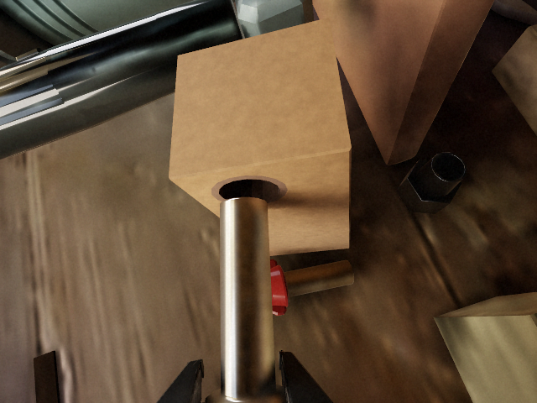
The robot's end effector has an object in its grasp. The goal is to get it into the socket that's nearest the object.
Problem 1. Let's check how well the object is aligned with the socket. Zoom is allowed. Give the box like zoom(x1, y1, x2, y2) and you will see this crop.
zoom(70, 130, 340, 400)
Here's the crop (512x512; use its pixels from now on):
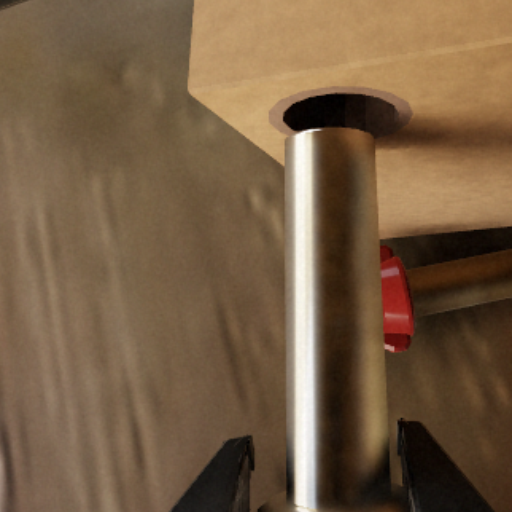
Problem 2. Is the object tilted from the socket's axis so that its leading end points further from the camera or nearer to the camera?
Nearer
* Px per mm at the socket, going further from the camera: 3.0
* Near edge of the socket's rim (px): (341, 92)
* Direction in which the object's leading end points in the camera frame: [-0.04, -0.97, 0.26]
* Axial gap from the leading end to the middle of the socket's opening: 2 mm
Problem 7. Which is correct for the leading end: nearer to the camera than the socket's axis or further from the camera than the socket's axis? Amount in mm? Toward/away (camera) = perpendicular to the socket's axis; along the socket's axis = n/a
Further, 3 mm
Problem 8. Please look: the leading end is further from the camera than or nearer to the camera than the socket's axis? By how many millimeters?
Further, 3 mm
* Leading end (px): (329, 138)
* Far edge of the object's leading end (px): (330, 148)
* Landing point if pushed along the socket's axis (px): (329, 125)
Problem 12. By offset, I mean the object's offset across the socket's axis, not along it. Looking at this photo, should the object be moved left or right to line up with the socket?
It should be moved right.
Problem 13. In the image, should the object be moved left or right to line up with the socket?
Right
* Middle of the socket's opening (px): (341, 118)
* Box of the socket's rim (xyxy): [283, 93, 397, 138]
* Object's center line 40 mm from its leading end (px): (337, 475)
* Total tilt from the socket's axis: 6 degrees
